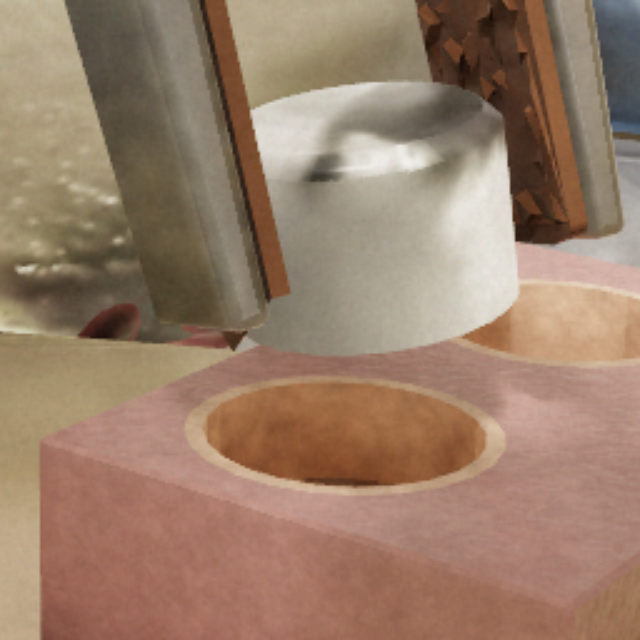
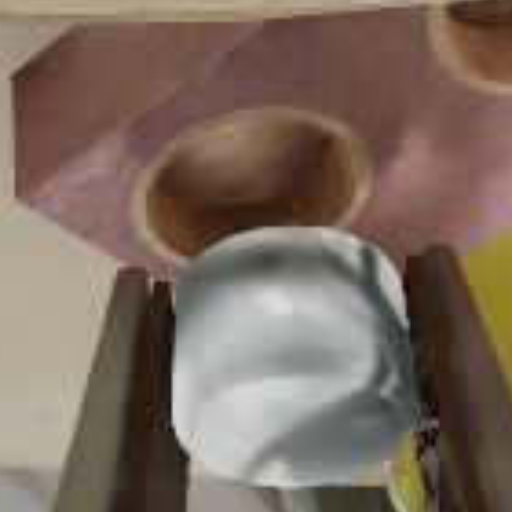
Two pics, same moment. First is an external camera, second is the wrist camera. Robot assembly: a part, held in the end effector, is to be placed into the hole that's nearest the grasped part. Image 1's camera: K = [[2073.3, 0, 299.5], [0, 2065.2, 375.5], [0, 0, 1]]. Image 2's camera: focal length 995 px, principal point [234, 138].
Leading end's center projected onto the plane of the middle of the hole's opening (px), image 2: [264, 209]
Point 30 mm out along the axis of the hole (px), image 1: [357, 162]
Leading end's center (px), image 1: [376, 300]
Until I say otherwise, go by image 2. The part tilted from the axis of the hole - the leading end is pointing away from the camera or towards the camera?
Away
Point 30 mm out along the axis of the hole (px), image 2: [300, 381]
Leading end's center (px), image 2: [288, 298]
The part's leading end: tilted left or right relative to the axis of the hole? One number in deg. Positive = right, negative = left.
9
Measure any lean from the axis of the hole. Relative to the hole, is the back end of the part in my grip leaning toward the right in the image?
No
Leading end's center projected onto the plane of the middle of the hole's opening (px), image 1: [368, 440]
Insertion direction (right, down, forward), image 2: [-0.17, -0.70, 0.69]
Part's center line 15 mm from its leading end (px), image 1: [359, 163]
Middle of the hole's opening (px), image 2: [253, 197]
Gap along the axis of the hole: 15.8 mm
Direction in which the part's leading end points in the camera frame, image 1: [0.12, 0.92, 0.38]
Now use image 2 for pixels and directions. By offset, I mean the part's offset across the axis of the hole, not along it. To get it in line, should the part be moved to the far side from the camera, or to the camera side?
To the camera side, 3.2 mm.
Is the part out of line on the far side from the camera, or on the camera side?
On the far side from the camera, 3.2 mm.
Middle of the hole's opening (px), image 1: [345, 431]
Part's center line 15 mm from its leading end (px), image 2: [294, 399]
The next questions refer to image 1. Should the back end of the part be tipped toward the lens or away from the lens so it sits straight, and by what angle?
Away from the lens, 3°
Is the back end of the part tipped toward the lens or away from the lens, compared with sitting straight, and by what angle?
Toward the lens, 3°
